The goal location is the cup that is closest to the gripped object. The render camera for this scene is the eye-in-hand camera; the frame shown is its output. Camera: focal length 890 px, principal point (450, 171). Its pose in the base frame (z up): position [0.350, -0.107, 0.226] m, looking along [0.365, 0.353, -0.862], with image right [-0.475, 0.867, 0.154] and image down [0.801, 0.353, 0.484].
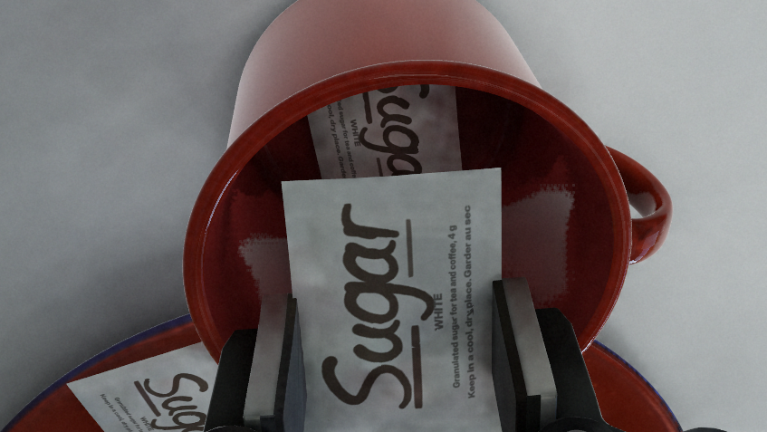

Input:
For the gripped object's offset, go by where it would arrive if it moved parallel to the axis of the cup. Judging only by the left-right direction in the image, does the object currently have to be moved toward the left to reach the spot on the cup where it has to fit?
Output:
No
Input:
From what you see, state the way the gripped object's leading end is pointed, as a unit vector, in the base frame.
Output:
[0.06, 0.03, -1.00]
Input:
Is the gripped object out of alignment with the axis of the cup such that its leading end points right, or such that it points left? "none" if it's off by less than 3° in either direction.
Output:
none
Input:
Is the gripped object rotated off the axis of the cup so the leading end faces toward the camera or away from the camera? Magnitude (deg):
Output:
away, 4°
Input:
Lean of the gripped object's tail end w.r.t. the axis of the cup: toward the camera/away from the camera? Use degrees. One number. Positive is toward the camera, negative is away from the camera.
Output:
4
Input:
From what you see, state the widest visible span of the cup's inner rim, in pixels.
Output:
417 px
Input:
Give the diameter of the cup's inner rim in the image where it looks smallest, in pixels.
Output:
340 px
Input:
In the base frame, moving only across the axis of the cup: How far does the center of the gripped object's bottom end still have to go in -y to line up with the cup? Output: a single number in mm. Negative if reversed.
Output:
-5
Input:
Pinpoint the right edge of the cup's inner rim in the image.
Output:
(617, 236)
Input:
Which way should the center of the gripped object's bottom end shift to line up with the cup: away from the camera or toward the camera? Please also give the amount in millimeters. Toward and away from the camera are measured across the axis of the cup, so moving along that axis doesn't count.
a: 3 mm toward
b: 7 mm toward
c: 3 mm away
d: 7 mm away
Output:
c
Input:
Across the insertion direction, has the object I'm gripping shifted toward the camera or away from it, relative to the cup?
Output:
It has shifted toward the camera.
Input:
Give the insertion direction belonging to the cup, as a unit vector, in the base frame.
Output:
[0.00, 0.00, -1.00]
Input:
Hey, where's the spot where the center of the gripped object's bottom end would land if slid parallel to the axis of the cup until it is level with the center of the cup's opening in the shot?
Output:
(396, 266)
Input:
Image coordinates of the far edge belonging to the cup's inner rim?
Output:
(443, 424)
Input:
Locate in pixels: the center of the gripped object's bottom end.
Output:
(402, 305)
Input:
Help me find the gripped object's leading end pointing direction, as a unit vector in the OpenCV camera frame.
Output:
[-0.16, -0.42, 0.89]
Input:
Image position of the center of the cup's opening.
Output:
(416, 276)
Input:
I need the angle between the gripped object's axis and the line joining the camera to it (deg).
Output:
34°
